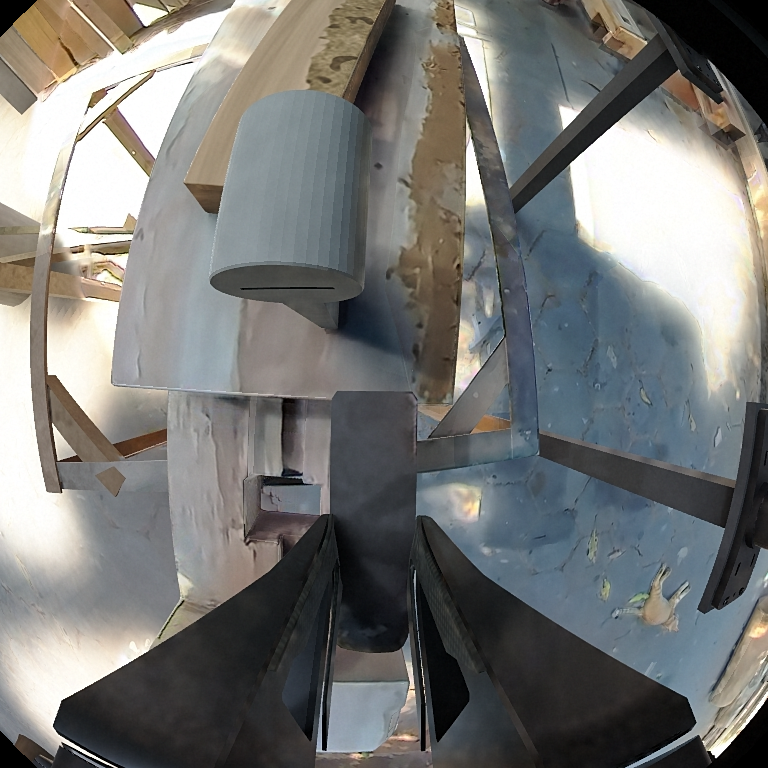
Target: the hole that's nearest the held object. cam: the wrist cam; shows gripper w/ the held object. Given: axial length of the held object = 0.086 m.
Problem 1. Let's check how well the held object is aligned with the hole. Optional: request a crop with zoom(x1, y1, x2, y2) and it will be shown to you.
zoom(180, 230, 650, 700)
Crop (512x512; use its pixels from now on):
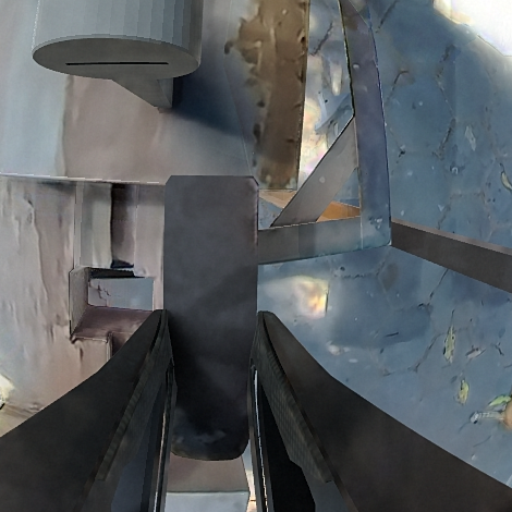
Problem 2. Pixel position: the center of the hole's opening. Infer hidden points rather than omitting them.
[115, 63]
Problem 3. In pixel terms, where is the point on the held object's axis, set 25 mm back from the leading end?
[210, 276]
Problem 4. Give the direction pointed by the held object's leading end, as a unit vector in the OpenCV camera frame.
[0.02, -1.00, -0.01]
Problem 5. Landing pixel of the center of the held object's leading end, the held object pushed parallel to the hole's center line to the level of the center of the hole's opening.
[216, 72]
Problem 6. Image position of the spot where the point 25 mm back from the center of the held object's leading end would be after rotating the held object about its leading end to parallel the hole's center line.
[209, 276]
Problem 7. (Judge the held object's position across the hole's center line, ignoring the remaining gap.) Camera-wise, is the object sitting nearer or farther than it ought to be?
farther
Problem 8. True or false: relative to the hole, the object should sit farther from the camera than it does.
False
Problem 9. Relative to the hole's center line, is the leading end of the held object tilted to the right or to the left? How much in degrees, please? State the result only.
Left, 1°
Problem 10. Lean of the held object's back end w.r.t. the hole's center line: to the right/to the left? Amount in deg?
Right, 1°
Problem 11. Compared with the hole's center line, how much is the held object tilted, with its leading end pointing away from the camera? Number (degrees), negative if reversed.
0
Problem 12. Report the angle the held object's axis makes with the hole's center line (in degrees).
1°
